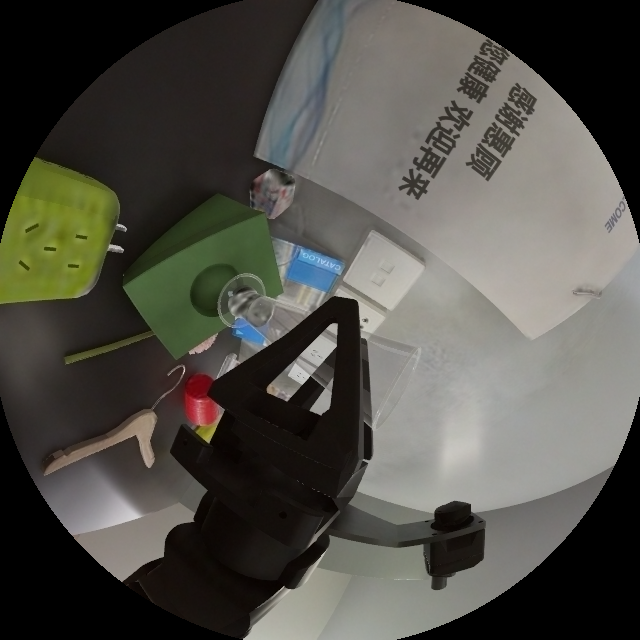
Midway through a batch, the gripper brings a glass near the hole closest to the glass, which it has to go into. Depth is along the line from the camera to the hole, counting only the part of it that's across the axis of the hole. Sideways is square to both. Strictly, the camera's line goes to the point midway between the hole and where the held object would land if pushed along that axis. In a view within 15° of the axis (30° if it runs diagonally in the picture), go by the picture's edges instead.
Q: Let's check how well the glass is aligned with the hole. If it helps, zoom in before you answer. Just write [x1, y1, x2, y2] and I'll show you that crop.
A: [100, 170, 410, 480]
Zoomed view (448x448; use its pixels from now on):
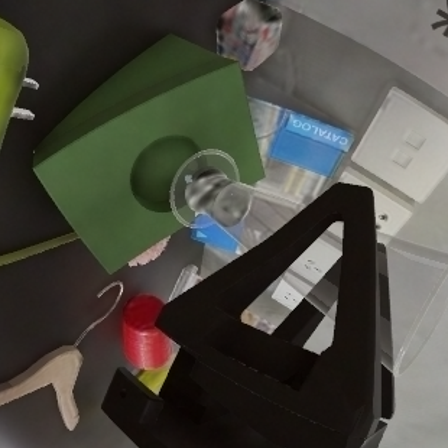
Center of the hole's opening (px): (170, 175)
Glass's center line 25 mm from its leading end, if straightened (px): (226, 210)
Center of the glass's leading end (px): (206, 189)

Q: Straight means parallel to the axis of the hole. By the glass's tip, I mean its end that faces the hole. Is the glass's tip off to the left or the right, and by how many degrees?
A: The left, 9°

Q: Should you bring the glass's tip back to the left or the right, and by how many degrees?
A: The right, 9°
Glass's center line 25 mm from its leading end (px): (230, 204)
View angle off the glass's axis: 37°
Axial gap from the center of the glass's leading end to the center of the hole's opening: 18 mm
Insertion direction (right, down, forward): [-0.66, -0.49, 0.57]

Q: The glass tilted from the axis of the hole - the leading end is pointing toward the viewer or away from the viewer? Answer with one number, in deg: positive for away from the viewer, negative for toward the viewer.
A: 2

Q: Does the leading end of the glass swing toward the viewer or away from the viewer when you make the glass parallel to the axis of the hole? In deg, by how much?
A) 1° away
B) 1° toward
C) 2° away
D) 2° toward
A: D

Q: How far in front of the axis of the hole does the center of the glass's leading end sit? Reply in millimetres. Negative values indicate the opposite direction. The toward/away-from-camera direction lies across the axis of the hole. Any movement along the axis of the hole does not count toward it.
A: -12
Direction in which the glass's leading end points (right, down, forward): [-0.75, -0.36, 0.55]
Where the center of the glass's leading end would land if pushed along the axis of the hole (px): (194, 176)
